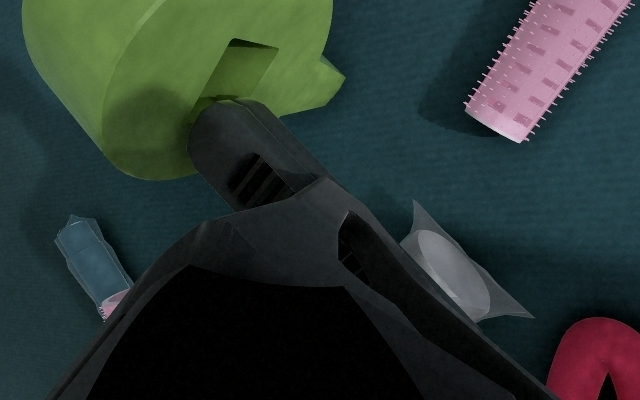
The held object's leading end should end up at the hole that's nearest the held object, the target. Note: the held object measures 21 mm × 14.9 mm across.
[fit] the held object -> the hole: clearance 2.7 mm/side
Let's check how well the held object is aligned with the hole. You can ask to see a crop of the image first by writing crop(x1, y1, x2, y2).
crop(60, 20, 400, 360)
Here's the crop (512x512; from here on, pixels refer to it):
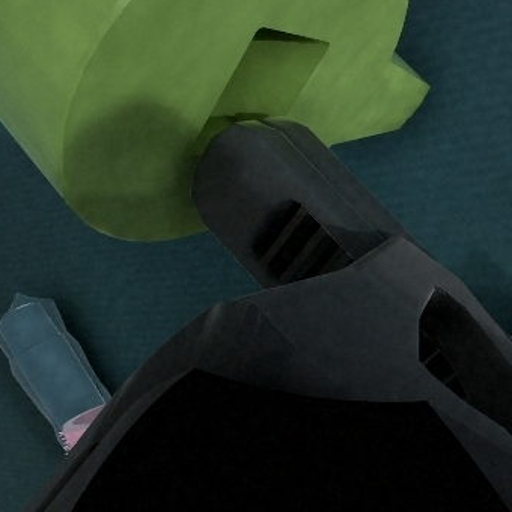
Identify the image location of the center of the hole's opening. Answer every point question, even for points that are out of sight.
(261, 97)
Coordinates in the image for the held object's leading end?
(229, 147)
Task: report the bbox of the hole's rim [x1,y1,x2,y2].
[187, 26, 331, 155]
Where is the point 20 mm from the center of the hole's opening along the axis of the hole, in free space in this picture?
(333, 174)
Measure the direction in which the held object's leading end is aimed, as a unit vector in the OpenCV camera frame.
[-0.69, -0.72, 0.10]
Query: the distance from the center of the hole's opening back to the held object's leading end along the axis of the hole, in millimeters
3 mm
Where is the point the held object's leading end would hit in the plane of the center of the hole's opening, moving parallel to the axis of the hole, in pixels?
(218, 134)
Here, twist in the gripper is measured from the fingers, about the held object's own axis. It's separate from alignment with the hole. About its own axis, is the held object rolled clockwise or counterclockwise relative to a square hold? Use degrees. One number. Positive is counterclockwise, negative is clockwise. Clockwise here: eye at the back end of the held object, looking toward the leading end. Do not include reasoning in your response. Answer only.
8
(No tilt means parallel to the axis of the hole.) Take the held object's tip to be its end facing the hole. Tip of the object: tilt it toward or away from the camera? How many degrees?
Away, 6°
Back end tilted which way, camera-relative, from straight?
Away from the camera.
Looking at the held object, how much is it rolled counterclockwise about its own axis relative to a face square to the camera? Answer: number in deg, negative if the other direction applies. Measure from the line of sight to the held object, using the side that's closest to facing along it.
34
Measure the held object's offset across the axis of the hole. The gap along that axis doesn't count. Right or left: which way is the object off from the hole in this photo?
It's off to the left.
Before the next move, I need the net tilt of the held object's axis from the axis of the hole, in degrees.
6°
